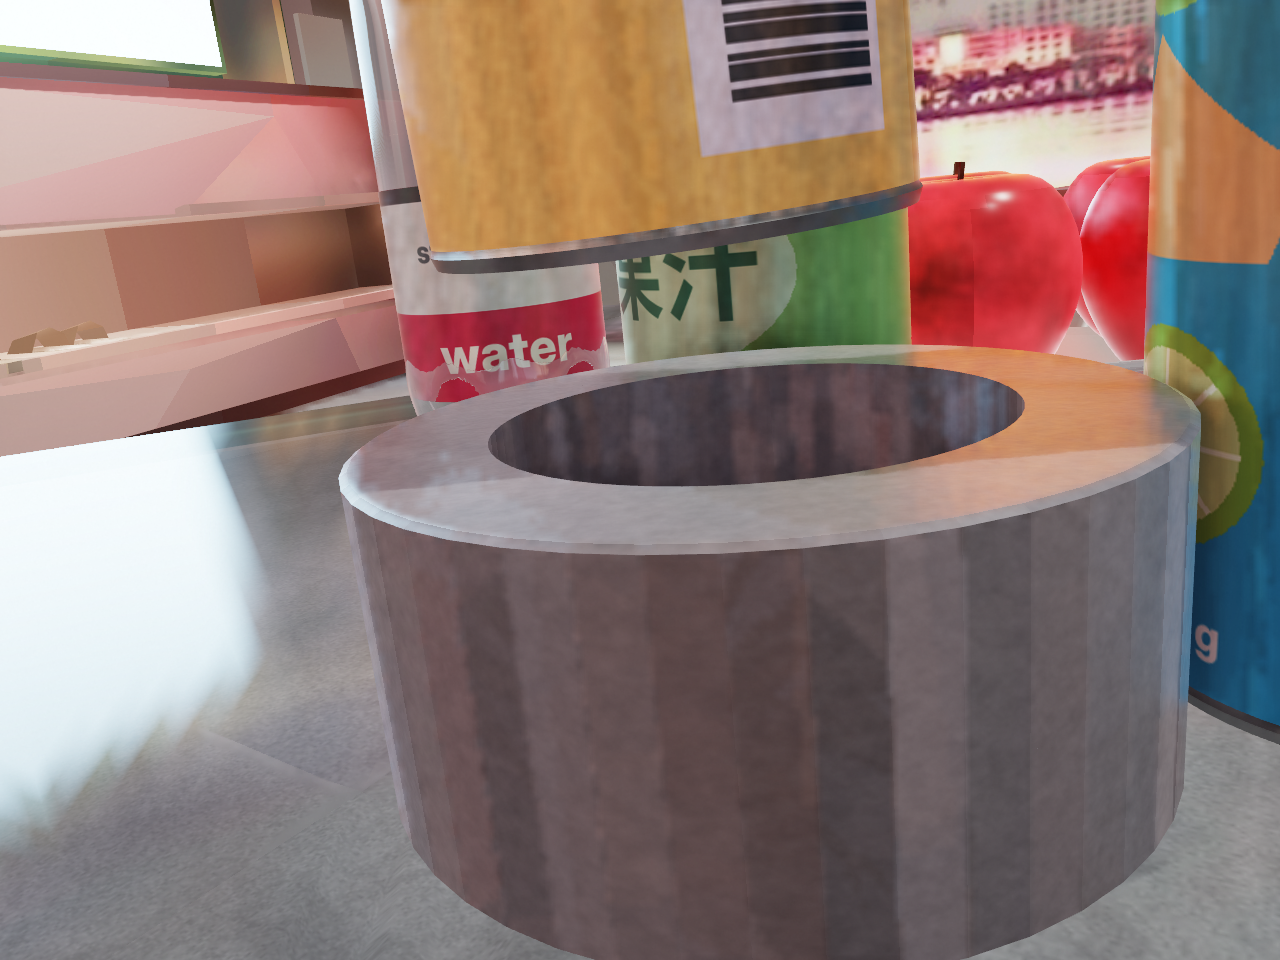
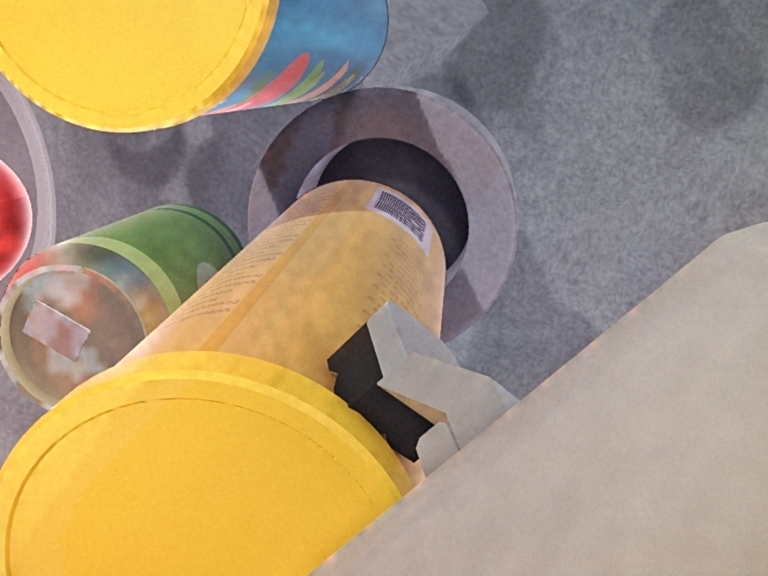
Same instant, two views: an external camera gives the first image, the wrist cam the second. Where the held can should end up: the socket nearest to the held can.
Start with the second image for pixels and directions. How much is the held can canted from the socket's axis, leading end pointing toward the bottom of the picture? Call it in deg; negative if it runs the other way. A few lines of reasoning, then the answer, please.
Leading end at x=356, y=267
50 mm back along its center line: x=337, y=305
If it were straight, that would be at x=331, y=300
The difference has a component of 4.5 px toward the bottom of the picture
At about 2.98 px/mm, that's 4.5 / 2.98 = 1.5 mm
Its back end leans asin(1.5 / 50) = 2° that way, so its leading end points toward the top of the picture
Final answer: -2
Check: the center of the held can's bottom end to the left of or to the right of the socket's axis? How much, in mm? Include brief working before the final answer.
Leading end at x=356, y=267, socket at x=379, y=227
Gap along the axis ≈ 24.7 mm
Pushed straight in, it lands at x=366, y=254
Its miss has a component of 13.0 px to the left
Scale that way ≈ 2.43 px/mm
Offset = 13.0 / 2.43 = 5.3 mm
Final answer: left, 5.3 mm
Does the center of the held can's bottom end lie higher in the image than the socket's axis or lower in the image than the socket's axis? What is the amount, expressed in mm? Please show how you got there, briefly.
Leading end at x=356, y=267, socket at x=379, y=227
Gap along the axis ≈ 24.7 mm
Pushed straight in, it lands at x=366, y=254
Its miss has a component of 26.8 px toward the bottom of the picture
Scale that way ≈ 2.42 px/mm
Offset = 26.8 / 2.42 = 11.1 mm
Final answer: lower, 11.1 mm
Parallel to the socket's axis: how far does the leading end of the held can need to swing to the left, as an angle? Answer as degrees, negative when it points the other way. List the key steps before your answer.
Leading end at x=356, y=267
50 mm back along its center line: x=337, y=305
If it were straight, that would be at x=331, y=300
The difference has a component of 6.7 px to the right
At about 3.03 px/mm, that's 6.7 / 3.03 = 2.2 mm
Its back end leans asin(2.2 / 50) = 3° that way, so its leading end points to the left
Final answer: -3
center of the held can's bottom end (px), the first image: x=674, y=231
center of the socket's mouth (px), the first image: x=747, y=411
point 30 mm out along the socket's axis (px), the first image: x=732, y=187
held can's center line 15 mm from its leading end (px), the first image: x=659, y=120
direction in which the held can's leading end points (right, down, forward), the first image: [0.14, 0.95, 0.29]
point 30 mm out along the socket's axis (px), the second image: x=368, y=241
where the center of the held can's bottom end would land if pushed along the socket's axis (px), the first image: x=688, y=403
